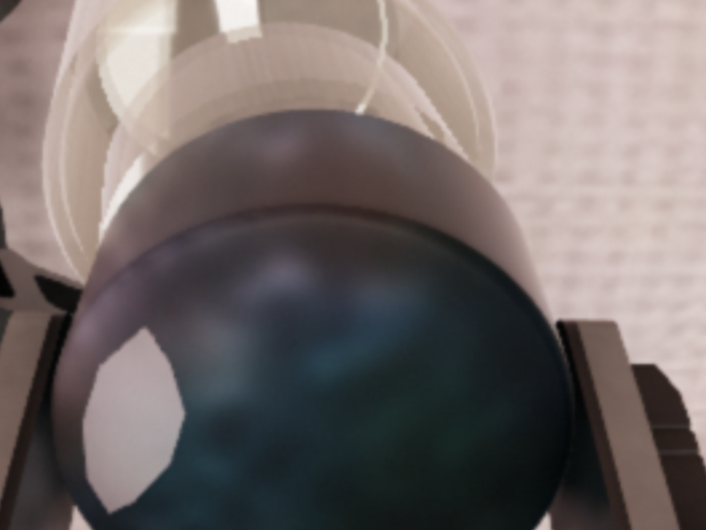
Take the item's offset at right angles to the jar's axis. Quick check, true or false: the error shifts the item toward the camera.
False
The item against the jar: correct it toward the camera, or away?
toward the camera
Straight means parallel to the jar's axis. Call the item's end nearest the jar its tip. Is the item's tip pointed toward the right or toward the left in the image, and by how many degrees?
Toward the right, 8.0°
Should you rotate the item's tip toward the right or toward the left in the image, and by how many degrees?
Toward the left, 8.0°
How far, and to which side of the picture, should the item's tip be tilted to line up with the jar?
8.0° to the left
